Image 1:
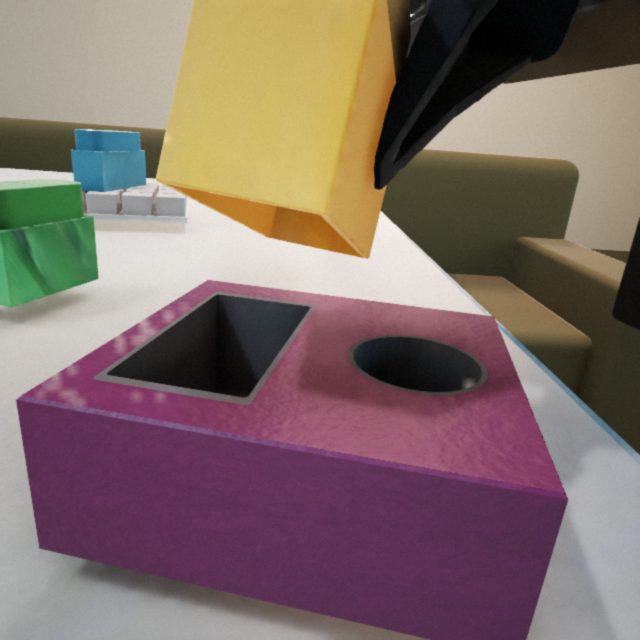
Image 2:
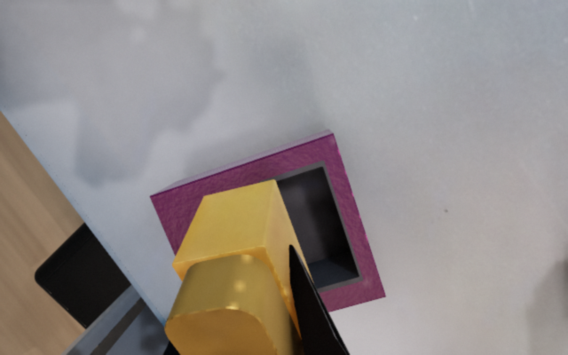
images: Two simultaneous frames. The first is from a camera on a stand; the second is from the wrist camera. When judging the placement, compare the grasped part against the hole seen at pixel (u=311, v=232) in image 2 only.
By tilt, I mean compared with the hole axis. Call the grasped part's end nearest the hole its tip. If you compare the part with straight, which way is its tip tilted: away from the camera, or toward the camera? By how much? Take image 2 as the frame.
Toward the camera, 18.9 degrees

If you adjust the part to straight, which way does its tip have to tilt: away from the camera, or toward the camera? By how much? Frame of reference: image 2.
Away from the camera, 18.9 degrees

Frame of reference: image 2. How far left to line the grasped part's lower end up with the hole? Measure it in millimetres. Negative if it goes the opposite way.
-22

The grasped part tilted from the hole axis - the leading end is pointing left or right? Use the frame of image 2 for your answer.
Left

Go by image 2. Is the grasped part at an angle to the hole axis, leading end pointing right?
No

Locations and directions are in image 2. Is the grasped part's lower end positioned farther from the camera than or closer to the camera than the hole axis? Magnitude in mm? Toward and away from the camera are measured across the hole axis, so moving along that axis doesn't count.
Closer, 3 mm

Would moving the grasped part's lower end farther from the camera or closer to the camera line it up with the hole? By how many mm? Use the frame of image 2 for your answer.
Farther, 3 mm

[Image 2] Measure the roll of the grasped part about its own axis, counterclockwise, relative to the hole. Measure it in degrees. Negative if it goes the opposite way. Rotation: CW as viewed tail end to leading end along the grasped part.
-3.3

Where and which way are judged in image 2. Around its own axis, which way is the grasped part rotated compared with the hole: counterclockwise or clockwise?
Clockwise
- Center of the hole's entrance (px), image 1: x=228, y=333
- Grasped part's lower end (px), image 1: x=287, y=229
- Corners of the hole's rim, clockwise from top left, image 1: x=104, y=374, x=216, y=294, x=311, y=306, x=247, y=398
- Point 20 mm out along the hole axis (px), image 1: x=229, y=263
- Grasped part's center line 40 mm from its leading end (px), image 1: x=328, y=50
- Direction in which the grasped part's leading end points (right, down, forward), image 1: [-0.23, 0.97, 0.05]
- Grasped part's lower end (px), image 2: x=263, y=245
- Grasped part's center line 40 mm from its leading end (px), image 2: x=250, y=325
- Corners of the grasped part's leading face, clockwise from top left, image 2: x=202, y=195, x=275, y=178, x=315, y=287, x=254, y=297
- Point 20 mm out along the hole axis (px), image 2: x=312, y=247
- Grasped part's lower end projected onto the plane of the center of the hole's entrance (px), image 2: x=271, y=221
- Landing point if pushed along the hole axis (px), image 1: x=281, y=362

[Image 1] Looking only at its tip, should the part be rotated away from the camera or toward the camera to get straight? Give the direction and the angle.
Away from the camera, 15.7°
